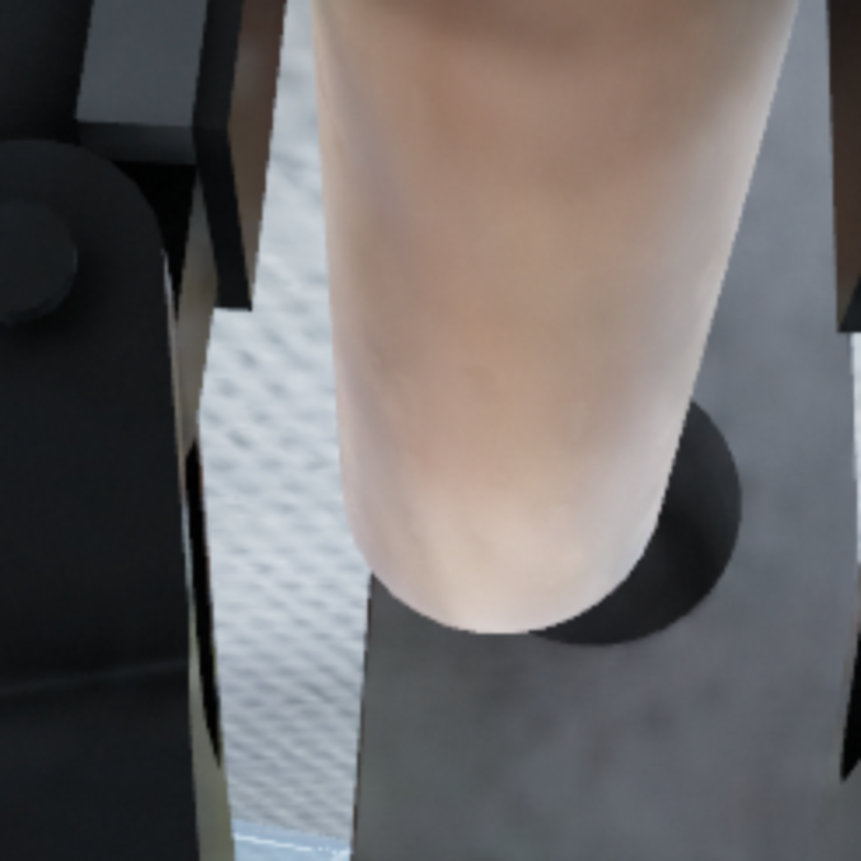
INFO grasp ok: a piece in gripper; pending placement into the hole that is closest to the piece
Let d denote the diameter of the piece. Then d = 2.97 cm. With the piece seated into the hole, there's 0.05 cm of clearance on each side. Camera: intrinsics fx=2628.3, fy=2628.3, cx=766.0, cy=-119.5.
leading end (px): (502, 483)
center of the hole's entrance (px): (593, 500)
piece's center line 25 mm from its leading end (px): (512, 392)
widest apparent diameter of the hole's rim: 298 px
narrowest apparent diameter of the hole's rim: 282 px
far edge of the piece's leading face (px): (523, 335)
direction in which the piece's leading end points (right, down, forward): [-0.12, 0.51, 0.85]
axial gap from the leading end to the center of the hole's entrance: 24.1 mm
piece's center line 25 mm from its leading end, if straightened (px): (511, 384)
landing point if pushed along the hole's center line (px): (495, 563)
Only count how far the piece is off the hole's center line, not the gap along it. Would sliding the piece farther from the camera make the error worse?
No
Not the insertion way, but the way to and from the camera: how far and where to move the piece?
7.7 mm farther from the camera
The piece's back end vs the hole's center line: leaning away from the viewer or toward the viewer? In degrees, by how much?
1° toward
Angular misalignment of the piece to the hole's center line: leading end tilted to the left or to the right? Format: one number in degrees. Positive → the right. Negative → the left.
0
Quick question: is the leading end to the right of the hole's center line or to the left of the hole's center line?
left
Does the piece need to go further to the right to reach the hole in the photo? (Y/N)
Y
